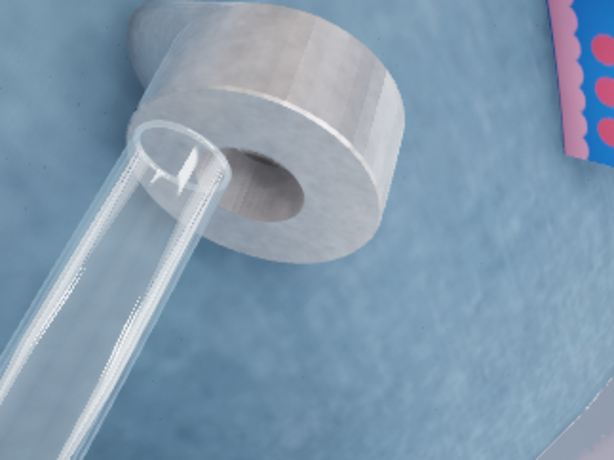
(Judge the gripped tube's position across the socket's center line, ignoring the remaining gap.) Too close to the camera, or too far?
Too close.
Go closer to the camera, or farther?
Farther.
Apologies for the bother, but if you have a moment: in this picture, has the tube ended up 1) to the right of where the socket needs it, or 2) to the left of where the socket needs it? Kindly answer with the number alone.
2
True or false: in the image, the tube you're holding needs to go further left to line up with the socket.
False
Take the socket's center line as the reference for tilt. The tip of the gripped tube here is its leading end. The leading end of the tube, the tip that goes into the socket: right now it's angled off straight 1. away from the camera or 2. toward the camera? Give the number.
2
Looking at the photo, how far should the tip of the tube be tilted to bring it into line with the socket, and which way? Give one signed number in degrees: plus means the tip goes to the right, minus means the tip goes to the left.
-3°
